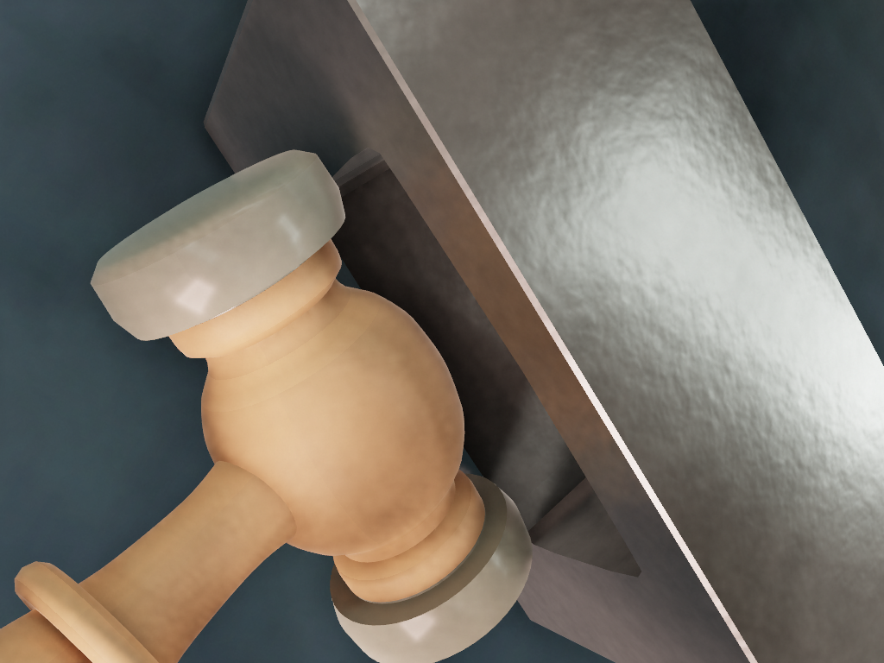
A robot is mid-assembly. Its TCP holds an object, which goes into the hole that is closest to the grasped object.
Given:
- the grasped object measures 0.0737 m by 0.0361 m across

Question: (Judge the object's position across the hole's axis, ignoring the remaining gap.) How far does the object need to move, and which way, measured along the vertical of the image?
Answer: 9.5 mm toward the bottom
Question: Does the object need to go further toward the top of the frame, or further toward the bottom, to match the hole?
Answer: Further toward the bottom
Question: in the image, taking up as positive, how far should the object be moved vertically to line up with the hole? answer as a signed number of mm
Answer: -9.5 mm
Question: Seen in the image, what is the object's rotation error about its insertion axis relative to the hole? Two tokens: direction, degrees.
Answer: clockwise 13.8
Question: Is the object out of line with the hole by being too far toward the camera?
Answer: No
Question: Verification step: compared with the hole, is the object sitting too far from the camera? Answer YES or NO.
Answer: YES
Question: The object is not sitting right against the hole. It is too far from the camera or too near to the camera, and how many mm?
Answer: Too far from the camera, by 2.9 mm.
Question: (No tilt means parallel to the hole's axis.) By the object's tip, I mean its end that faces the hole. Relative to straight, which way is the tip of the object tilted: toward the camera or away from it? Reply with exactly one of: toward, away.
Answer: away
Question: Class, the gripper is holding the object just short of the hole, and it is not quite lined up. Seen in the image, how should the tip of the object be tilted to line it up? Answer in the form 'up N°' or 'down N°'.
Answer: down 7.8°
